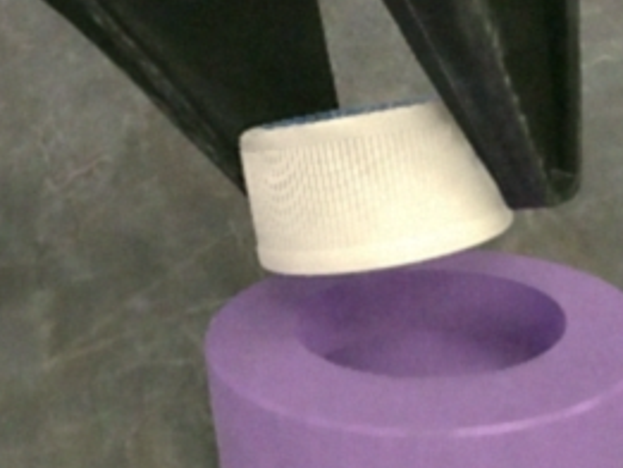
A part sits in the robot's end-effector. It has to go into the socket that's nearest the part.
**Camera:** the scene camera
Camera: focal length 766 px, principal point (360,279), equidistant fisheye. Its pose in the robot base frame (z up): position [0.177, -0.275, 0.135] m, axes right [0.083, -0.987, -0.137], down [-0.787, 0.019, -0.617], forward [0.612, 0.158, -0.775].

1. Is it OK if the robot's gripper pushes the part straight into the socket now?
No. Tilt the part's back end 8 degrees right and 5 degrees towards the camera, pivoting on its leading end. Move the part 5.0 mm right and 3.2 mm towards the camera. Then slide it straight in.

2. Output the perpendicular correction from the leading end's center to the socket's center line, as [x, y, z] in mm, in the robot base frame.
[-2.4, -5.3, 1.3]

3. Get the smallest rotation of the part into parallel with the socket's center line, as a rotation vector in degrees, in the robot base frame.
[7, -4, -5]

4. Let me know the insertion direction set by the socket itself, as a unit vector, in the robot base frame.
[-0.53, 0.03, -0.85]

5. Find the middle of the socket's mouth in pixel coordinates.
(429,315)

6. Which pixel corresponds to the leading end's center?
(385,237)

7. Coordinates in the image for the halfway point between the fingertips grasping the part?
(367,224)

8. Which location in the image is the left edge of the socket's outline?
(292,317)

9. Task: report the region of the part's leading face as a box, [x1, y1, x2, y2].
[260, 207, 512, 275]

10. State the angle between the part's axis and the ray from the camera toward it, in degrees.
78 degrees

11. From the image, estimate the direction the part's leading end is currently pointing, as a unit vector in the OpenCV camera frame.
[0.17, 0.95, 0.25]

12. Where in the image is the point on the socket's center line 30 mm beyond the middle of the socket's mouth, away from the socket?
(424,61)

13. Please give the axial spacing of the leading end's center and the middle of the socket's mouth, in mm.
8.9 mm

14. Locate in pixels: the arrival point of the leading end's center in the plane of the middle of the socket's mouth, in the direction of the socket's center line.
(387,306)

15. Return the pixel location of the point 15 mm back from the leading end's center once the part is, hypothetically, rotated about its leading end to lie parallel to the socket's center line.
(381,113)
